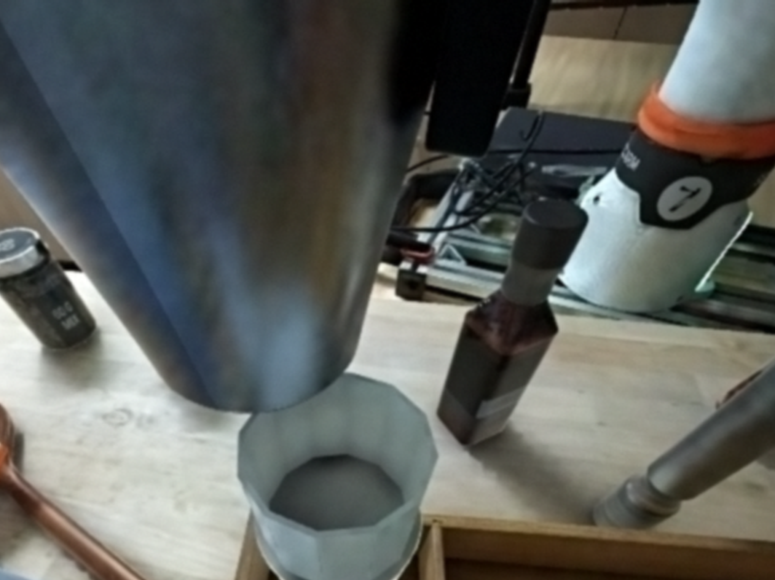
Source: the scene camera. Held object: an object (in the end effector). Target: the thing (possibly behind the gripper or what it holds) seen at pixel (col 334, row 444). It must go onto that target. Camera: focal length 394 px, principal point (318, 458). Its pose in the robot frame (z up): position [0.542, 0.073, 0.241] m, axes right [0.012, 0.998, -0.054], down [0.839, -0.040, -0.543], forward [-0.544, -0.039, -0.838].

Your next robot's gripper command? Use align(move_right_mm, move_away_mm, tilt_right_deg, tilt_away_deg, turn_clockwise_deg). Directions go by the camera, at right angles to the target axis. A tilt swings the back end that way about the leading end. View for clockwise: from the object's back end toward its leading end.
align(13.4, -29.0, -3, 3, 0)
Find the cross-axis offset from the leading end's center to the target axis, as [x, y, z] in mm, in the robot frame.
[27.0, 17.2, 0.0]
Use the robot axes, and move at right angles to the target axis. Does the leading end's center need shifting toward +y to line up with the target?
yes
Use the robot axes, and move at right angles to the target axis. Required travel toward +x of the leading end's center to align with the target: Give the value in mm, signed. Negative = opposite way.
+27.0
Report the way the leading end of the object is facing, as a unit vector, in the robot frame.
[-0.04, -0.05, -1.00]
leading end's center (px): (256, 331)
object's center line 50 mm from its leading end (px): (201, 15)
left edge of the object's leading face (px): (150, 342)
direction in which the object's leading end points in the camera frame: [0.00, 0.51, 0.86]
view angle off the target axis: 35°
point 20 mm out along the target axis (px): (332, 376)
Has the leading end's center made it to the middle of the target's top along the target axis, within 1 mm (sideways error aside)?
no
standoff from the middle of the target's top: 8.5 mm
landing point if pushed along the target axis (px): (262, 359)
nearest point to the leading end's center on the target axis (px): (334, 419)
